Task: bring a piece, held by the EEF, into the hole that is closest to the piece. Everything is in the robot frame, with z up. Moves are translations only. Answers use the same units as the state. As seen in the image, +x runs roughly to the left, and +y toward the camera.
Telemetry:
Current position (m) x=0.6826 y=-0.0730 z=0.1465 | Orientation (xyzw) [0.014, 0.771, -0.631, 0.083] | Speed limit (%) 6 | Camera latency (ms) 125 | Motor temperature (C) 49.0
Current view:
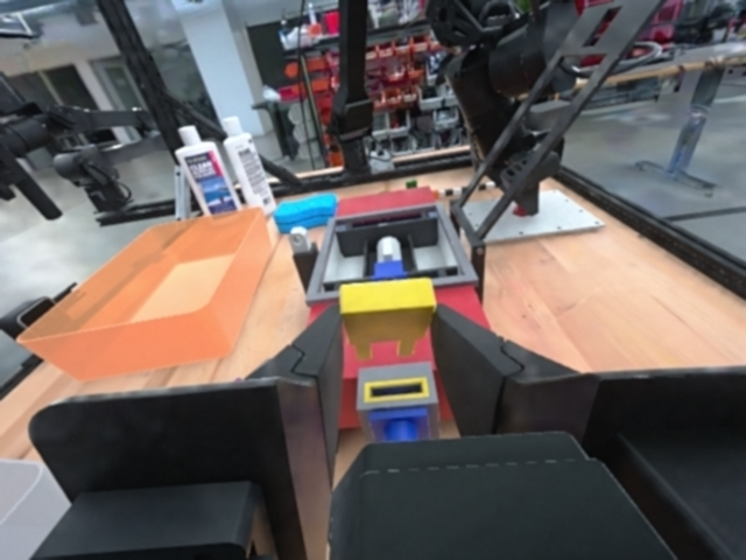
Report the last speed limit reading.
6%

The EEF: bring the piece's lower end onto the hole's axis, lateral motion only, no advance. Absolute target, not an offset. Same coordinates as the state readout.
x=0.6804 y=-0.0748 z=0.1465

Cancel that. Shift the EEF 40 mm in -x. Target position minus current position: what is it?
x=-0.0400 y=0.0000 z=0.0000
